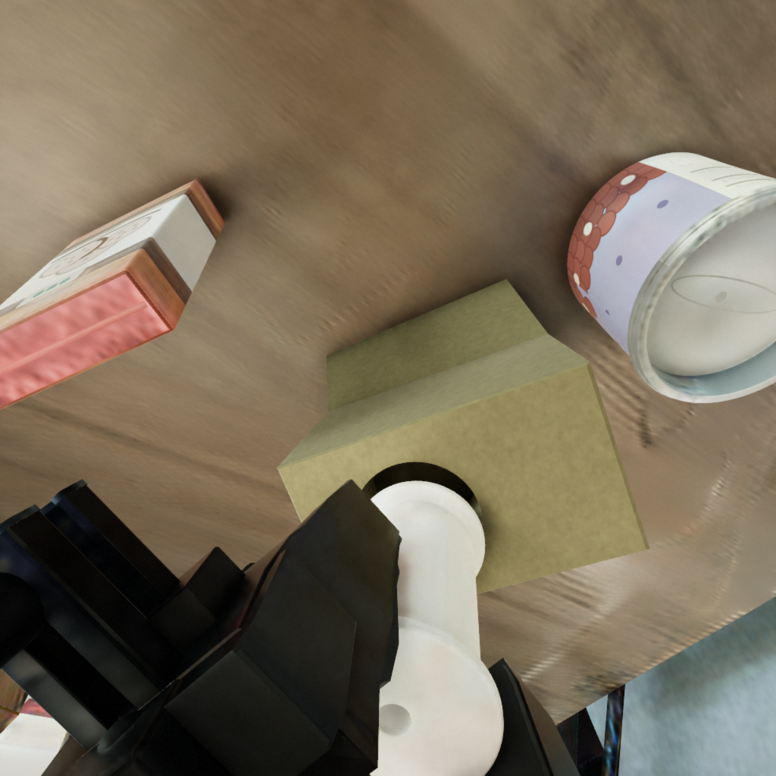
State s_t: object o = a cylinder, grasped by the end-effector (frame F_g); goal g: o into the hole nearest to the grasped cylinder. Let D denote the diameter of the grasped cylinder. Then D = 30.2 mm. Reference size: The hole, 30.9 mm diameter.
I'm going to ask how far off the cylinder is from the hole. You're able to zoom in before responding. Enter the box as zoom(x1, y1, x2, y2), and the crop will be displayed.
zoom(200, 356, 620, 776)
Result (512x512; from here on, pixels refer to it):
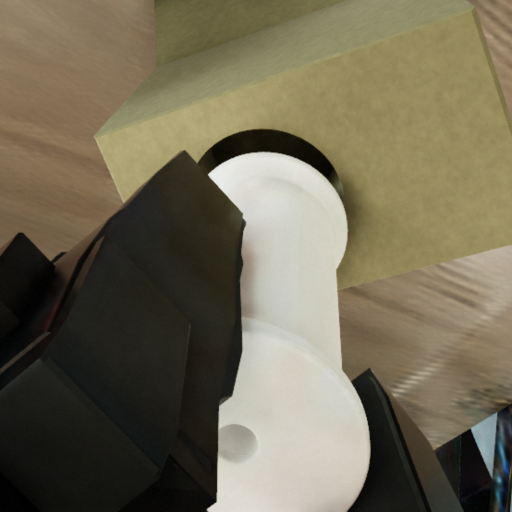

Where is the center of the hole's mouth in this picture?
[265, 203]

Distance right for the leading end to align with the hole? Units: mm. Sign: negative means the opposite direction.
-1.0

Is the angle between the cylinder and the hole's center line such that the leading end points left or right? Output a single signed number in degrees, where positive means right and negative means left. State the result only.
0

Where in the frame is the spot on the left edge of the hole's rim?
[188, 190]

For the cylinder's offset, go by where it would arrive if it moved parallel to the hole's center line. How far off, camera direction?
2.8 mm too far from the camera.

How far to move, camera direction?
2.8 mm toward the camera.

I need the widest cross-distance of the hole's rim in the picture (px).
158 px

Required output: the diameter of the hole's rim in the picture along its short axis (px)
143 px

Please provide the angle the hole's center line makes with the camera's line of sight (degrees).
28°

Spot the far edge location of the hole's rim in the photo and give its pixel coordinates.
[255, 272]

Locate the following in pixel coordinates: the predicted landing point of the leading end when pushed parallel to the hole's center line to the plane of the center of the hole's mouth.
[268, 216]

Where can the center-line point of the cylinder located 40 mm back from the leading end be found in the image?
[245, 380]

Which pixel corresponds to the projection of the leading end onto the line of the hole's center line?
[263, 211]
